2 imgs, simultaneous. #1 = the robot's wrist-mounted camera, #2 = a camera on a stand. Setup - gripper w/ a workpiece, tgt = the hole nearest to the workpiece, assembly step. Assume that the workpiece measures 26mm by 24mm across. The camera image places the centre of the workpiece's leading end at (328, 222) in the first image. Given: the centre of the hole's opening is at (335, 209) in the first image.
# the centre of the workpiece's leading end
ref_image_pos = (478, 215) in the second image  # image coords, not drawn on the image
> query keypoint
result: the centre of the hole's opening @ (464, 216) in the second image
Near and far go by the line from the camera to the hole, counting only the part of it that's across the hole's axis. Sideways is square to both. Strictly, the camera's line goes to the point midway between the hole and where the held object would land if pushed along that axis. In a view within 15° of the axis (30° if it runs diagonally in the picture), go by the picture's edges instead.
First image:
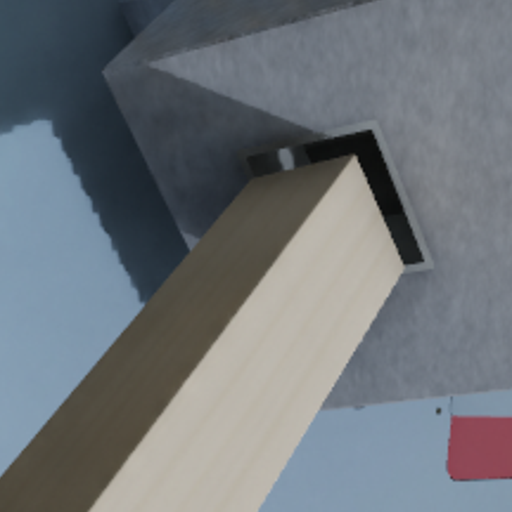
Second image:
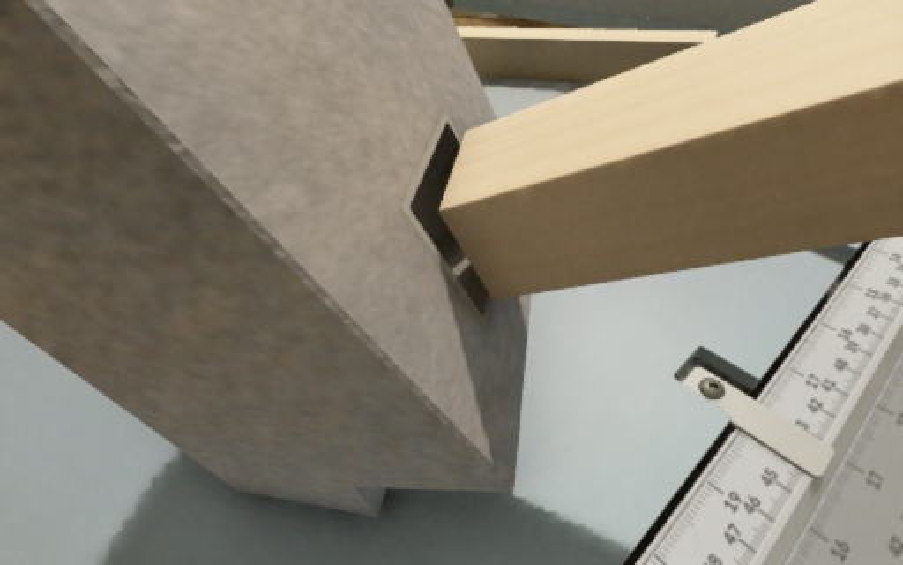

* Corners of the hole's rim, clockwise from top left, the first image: (245, 157), (372, 129), (425, 262), (302, 282)
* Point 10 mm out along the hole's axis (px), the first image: (318, 235)
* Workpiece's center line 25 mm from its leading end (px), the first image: (279, 290)
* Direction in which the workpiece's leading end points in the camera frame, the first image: [0.38, -0.56, 0.74]
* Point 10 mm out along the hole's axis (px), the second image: (511, 202)
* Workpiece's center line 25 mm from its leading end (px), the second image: (606, 181)
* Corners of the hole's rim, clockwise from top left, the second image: (447, 120), (500, 223), (483, 317), (409, 207)
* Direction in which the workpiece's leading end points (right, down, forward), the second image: [-0.87, 0.16, 0.46]
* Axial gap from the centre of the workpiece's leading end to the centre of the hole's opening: 2 mm
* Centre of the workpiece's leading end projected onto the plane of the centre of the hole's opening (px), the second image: (469, 217)
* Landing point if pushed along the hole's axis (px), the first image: (331, 217)

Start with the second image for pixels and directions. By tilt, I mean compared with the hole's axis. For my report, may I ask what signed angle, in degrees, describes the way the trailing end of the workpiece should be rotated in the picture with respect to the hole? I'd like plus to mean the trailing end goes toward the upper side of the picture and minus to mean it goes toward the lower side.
+2°

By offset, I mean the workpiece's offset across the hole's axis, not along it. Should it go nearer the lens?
Yes

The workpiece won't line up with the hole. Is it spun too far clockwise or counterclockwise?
It's spun 2° too far counterclockwise.
